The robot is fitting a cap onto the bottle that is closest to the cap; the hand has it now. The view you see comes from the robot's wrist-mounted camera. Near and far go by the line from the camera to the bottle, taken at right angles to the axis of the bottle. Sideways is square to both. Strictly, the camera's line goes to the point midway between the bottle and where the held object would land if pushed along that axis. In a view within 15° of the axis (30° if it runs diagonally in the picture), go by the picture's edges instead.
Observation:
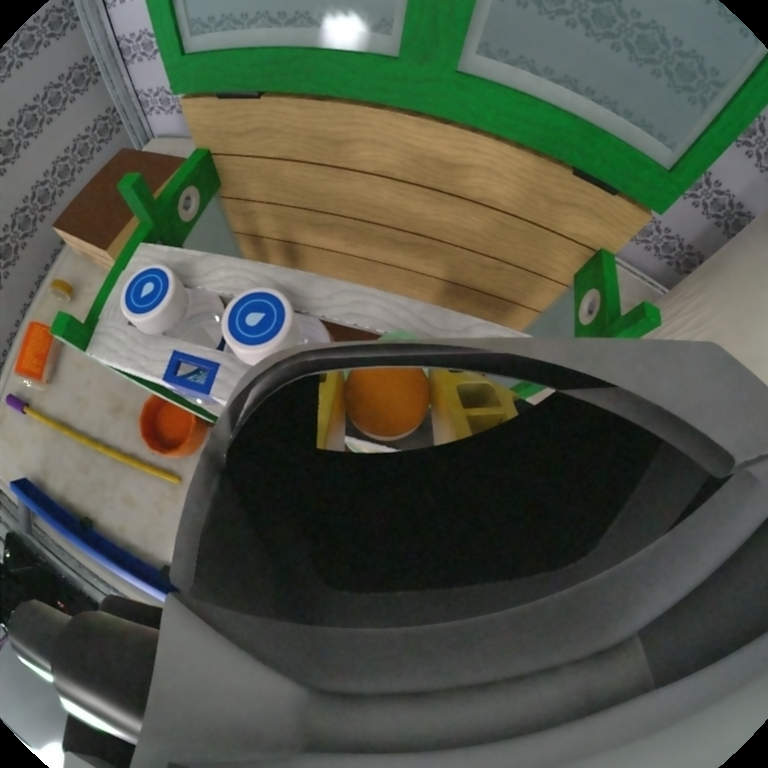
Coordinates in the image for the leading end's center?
[386, 399]
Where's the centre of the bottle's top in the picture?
[401, 360]
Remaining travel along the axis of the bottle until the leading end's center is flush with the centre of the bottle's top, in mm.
3.4 mm
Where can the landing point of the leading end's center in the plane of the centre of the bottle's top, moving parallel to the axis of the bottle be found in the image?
[385, 401]
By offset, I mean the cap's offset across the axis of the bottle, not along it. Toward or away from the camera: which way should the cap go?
Away from the camera
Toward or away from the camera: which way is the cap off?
Toward the camera
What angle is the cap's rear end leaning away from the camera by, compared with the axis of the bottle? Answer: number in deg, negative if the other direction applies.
-4
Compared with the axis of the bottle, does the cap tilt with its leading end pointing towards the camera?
no
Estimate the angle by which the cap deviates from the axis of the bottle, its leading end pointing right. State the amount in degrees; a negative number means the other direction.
4
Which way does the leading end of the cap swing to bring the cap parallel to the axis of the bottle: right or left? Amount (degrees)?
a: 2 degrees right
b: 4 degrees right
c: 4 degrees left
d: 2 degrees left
c
